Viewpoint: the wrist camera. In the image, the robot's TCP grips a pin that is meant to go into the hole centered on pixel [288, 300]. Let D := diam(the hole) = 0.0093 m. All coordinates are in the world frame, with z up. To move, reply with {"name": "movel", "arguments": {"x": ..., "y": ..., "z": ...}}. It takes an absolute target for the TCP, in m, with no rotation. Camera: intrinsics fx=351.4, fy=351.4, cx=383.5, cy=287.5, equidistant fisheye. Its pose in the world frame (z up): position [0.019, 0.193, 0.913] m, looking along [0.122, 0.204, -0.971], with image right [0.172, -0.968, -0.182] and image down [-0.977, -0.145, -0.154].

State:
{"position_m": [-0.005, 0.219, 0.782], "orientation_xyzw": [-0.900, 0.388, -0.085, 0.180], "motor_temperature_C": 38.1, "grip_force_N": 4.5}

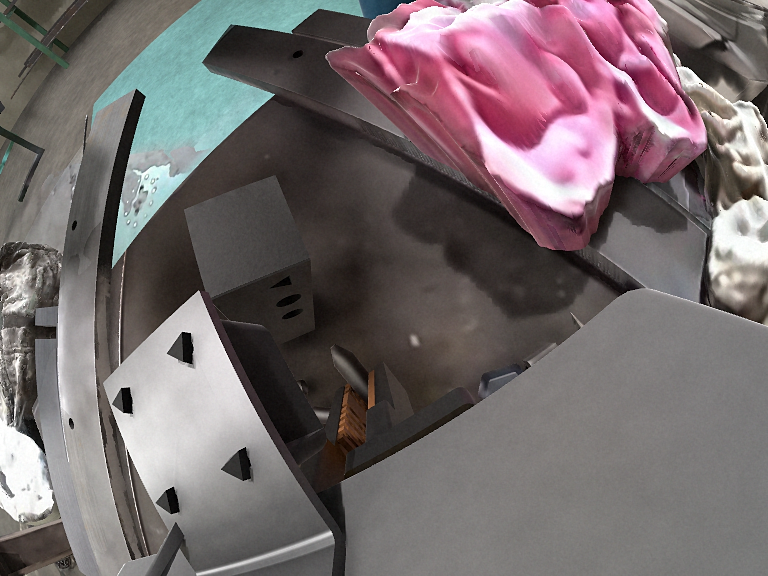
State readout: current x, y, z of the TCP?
[-0.005, 0.219, 0.782]
